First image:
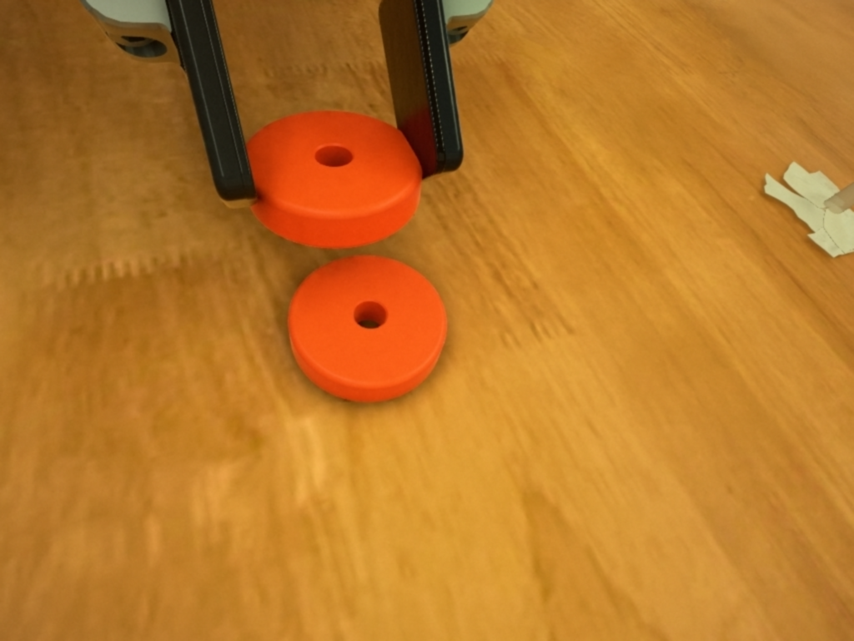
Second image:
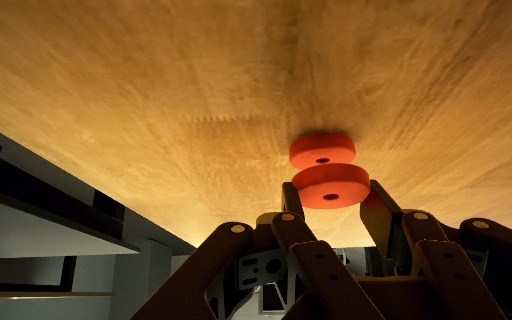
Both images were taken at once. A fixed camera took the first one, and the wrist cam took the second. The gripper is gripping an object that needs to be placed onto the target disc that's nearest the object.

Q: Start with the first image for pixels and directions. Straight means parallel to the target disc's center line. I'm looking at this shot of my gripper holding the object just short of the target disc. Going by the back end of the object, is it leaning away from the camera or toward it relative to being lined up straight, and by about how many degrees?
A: Away from the camera, 5°

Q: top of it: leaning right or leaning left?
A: left

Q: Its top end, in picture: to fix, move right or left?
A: right

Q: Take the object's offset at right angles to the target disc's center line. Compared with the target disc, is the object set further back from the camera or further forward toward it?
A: Further back

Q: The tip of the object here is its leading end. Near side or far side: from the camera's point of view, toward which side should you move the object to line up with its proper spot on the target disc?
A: Near side

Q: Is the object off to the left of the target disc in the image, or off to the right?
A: It's off to the left.

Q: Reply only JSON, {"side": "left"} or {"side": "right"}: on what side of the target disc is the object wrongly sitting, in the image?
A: {"side": "left"}

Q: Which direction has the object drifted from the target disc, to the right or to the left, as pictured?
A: It has drifted to the left.
